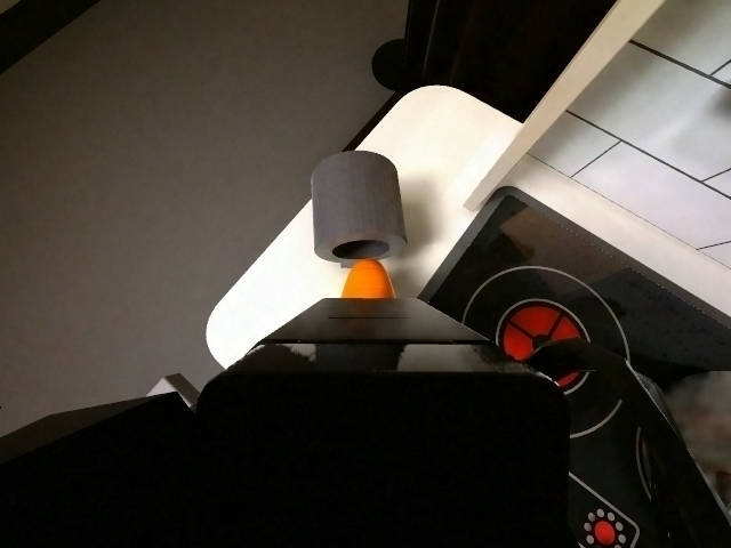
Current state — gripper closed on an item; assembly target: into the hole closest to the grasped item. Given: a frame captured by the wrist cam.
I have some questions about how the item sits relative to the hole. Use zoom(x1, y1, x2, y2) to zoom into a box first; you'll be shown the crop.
zoom(320, 180, 460, 320)
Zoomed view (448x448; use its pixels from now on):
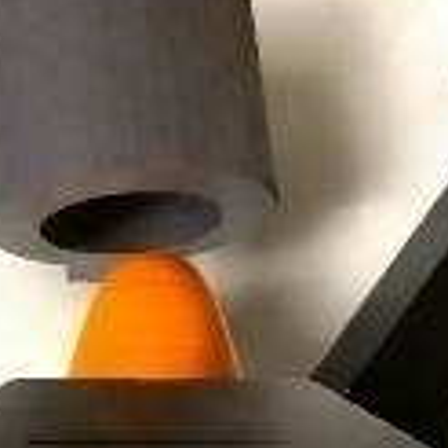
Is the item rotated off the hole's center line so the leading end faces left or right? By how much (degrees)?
right, 6 degrees
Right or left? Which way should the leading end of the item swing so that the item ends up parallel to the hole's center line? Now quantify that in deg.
left, 6 degrees
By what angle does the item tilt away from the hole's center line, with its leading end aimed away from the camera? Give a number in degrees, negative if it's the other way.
0
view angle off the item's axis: 74 degrees
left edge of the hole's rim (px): x=39, y=235
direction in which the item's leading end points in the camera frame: [0.01, -0.98, 0.22]
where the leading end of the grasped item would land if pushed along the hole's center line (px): x=152, y=227
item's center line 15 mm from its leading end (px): x=154, y=338
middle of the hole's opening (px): x=132, y=226
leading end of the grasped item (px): x=155, y=254
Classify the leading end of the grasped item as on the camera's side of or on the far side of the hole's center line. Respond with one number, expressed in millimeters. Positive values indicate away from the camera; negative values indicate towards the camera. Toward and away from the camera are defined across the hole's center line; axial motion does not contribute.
+2
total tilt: 6 degrees
